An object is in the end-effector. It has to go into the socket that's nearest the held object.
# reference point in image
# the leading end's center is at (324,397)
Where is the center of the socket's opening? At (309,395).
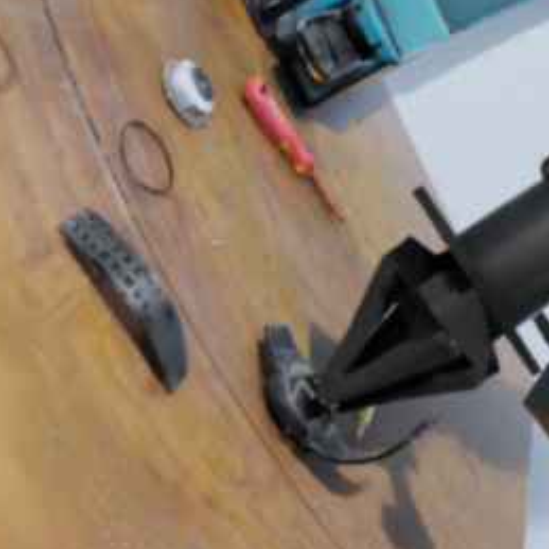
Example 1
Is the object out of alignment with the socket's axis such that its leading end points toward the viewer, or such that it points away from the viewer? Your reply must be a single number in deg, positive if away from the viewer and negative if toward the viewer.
-7.5

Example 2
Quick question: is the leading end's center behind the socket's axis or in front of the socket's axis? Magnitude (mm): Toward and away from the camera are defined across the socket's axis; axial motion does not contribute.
Can't tell exactly from this view: probably between 5.0 mm in front and 5.0 mm behind. A closer look or another angle would help.
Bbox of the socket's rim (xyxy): [288, 363, 330, 428]
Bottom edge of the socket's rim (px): (325,427)
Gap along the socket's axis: 7.5 mm
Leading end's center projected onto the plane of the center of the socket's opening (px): (313,403)
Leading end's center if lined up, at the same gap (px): (320,389)
